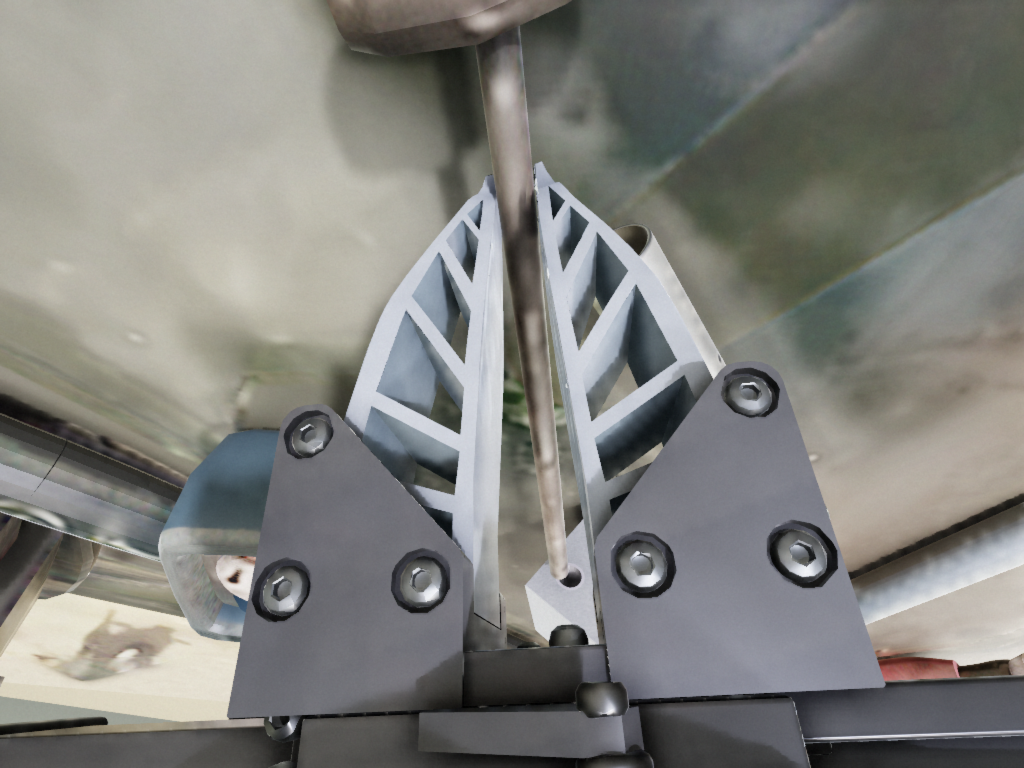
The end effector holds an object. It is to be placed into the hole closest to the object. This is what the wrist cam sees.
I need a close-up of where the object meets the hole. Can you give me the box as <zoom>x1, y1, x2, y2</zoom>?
<zoom>510, 530, 610, 630</zoom>
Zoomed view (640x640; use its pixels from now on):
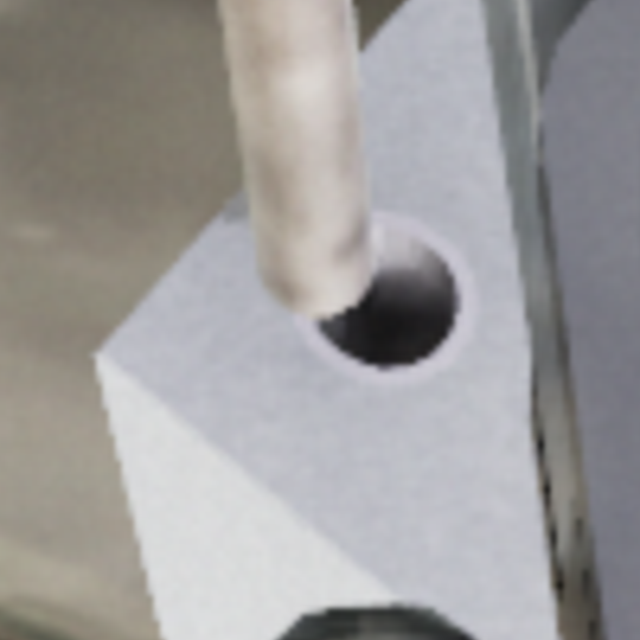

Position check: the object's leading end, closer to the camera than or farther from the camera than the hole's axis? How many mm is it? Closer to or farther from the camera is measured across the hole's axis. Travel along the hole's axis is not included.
1.7 mm closer

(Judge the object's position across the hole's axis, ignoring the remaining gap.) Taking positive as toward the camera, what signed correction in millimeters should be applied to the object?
-1.7 mm

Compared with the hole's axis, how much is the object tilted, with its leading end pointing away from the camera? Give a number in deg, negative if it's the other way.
-1

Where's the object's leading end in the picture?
x=317, y=266

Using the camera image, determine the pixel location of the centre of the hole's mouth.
x=383, y=296

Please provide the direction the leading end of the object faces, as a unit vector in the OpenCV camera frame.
[0.13, 0.71, 0.69]

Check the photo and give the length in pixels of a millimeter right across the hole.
16.0

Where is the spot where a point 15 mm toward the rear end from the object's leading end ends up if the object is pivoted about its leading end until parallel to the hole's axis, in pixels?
x=301, y=146

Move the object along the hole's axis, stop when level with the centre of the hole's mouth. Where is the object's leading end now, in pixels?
x=325, y=329
